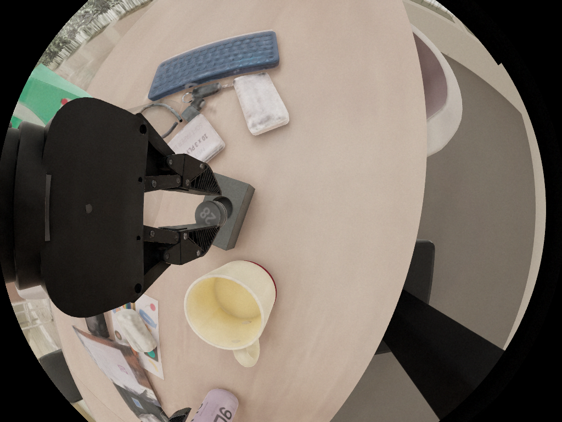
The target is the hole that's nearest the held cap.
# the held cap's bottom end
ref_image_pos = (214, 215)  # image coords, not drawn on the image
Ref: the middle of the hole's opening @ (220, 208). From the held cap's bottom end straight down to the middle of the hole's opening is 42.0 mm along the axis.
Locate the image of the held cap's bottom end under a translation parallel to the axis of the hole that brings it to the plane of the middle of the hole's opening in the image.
(227, 217)

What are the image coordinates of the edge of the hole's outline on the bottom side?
(218, 221)

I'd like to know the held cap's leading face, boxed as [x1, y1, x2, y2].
[201, 200, 227, 229]

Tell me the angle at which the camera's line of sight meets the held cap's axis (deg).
24 degrees

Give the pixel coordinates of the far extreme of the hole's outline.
(209, 206)

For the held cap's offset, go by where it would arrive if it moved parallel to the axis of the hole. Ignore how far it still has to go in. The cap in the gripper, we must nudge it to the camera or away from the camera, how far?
Away from the camera, 11.5 mm.

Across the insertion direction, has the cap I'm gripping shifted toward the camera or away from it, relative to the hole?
It has shifted toward the camera.

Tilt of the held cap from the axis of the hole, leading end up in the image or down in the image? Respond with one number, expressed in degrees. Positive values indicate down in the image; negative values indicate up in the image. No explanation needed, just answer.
-4

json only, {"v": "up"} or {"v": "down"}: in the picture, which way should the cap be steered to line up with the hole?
{"v": "up"}

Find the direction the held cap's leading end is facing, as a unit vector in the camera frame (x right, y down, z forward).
[0.07, 0.00, 1.00]

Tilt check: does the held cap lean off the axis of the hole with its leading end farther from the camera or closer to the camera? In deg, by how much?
farther, 2 degrees
